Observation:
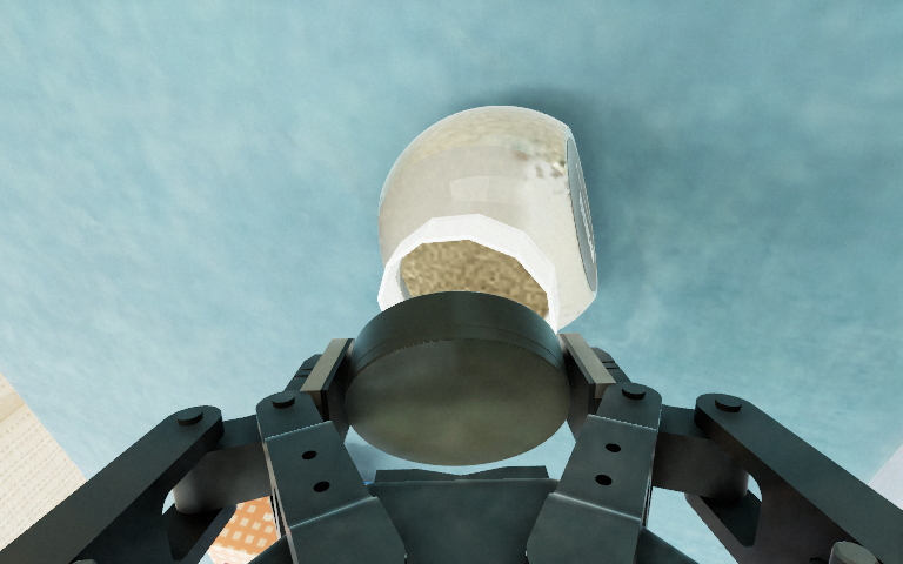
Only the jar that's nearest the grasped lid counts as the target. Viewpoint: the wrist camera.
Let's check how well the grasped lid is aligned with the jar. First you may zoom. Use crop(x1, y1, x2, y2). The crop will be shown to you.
crop(300, 170, 640, 510)
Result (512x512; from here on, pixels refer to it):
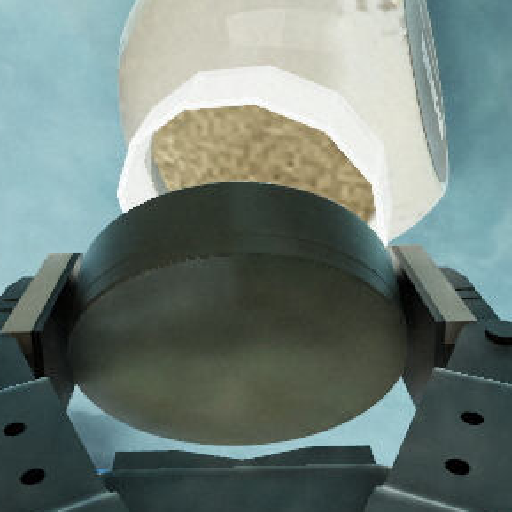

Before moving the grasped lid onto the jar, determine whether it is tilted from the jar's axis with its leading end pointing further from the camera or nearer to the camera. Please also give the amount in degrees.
Nearer, 4°

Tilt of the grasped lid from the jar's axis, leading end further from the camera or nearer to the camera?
Nearer

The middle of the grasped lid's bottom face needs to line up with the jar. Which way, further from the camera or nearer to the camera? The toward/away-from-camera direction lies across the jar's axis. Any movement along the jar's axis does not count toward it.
Nearer

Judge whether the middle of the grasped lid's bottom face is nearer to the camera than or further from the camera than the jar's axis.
Further

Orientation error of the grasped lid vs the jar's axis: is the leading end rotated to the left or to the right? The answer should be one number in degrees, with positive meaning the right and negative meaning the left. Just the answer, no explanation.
-16

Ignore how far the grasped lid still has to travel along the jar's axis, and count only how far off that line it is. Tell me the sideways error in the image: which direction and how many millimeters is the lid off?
Right, 3 mm

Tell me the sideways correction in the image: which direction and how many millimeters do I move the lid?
Left, 3 mm
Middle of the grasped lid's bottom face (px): (236,294)
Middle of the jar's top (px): (247,218)
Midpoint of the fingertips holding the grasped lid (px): (236,292)
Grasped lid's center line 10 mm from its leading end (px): (237,334)
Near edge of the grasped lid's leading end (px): (279,183)
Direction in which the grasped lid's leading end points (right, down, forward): [-0.01, -0.67, 0.74]
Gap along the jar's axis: 0.011 m
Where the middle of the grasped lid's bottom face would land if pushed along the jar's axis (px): (248,258)
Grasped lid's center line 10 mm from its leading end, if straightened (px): (224,329)
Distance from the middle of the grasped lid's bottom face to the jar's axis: 0.011 m
